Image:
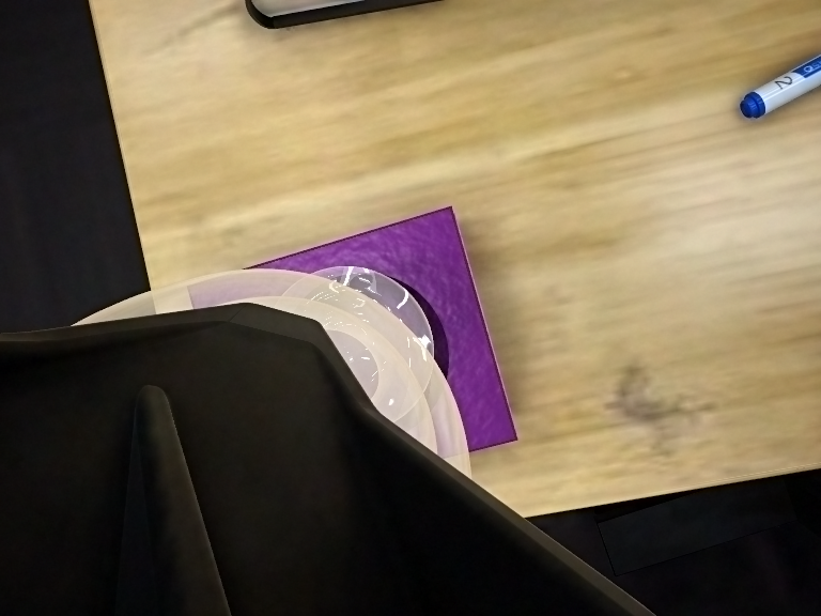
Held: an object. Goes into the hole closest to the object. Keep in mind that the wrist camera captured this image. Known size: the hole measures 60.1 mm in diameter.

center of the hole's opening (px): (363, 357)
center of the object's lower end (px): (349, 349)
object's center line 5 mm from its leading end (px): (346, 353)
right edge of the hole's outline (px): (449, 358)
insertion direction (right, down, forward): [0.12, -0.03, 0.99]
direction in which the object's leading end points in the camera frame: [0.11, -0.23, 0.97]
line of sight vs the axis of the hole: 13°
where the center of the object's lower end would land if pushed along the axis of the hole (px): (355, 346)
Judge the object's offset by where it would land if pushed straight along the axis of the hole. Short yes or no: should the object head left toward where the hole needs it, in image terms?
No
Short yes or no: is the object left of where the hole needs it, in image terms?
Yes
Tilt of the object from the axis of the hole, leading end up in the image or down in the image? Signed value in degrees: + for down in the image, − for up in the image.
-12
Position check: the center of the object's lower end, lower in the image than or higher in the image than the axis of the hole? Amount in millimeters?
4 mm higher
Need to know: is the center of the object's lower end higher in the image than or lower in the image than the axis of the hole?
higher
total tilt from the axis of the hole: 12°
